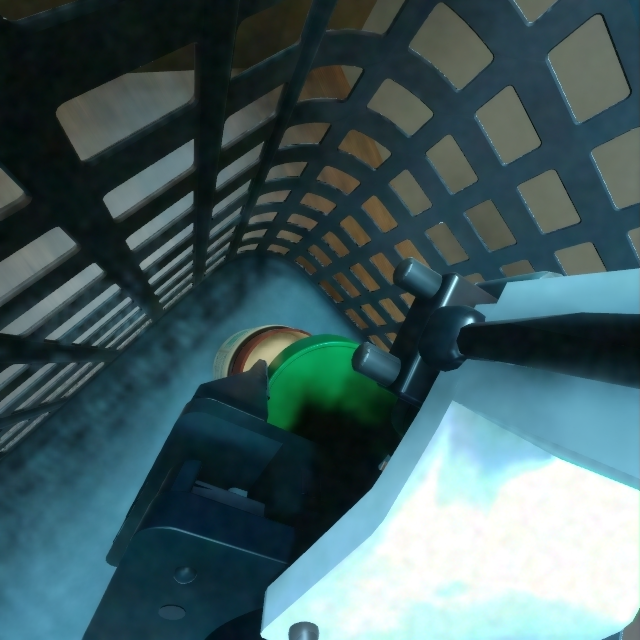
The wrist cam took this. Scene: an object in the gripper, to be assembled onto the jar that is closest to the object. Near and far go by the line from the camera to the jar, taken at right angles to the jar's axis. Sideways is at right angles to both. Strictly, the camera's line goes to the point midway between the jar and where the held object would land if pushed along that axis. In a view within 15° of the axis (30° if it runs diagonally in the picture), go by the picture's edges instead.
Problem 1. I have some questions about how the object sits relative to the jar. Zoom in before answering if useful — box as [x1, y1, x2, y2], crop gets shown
[170, 280, 440, 550]
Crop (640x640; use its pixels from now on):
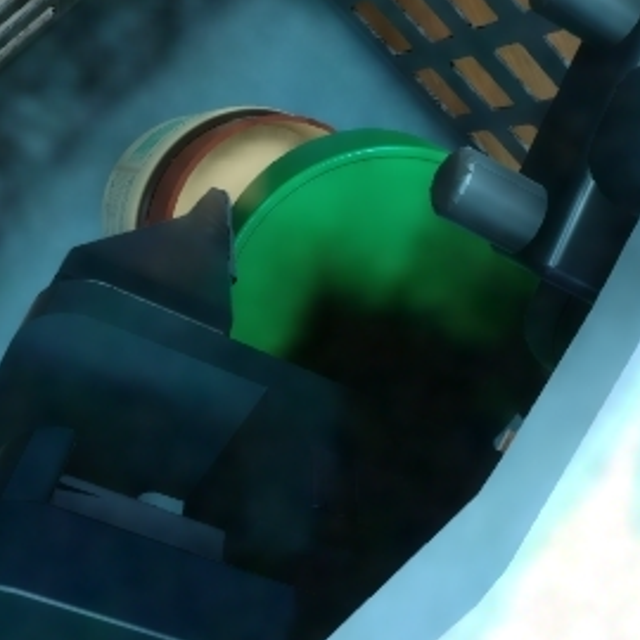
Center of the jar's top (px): (284, 234)
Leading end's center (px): (365, 282)
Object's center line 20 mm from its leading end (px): (388, 320)
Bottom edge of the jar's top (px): (242, 357)
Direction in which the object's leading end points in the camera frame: [-0.20, -0.07, 0.98]
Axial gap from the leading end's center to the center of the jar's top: 28.4 mm
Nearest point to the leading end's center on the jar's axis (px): (335, 249)
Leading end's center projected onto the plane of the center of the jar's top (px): (311, 263)
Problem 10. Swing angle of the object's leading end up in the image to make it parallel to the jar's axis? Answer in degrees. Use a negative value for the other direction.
-14
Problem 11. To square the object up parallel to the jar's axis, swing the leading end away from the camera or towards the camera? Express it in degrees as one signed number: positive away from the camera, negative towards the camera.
-12
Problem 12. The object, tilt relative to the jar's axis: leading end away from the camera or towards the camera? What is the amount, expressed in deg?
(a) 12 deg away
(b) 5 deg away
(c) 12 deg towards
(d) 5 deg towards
a
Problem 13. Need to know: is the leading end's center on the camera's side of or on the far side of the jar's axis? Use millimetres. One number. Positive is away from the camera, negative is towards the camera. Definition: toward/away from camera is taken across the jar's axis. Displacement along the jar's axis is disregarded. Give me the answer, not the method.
9.3
